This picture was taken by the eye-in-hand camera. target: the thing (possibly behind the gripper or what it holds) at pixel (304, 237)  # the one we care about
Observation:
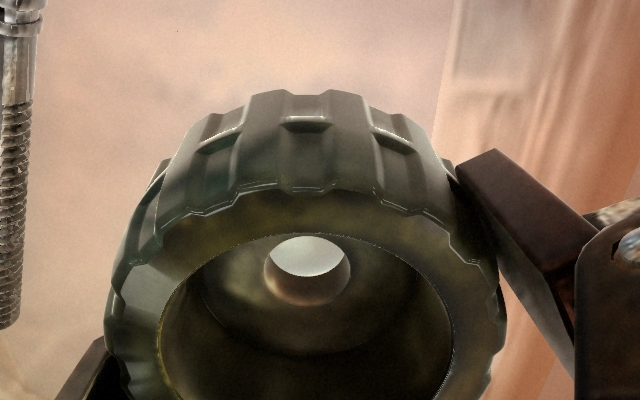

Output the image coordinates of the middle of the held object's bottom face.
[307, 241]

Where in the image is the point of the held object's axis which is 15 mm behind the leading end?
[306, 291]

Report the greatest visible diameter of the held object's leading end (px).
324 px

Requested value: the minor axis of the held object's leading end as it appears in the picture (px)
271 px

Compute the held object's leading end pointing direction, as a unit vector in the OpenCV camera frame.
[-0.02, -0.49, 0.87]

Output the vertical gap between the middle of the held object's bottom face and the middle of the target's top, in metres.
0.0019 m

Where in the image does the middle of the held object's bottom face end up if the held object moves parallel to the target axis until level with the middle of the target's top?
[306, 236]

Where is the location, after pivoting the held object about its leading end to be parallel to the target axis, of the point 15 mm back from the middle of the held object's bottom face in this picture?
[312, 291]

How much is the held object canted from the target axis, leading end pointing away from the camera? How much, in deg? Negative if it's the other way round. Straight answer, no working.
1

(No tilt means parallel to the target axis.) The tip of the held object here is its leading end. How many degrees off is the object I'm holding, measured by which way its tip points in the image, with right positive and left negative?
4°

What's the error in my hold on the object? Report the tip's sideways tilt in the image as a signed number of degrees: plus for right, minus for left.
4°

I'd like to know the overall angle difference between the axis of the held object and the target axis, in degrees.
4°
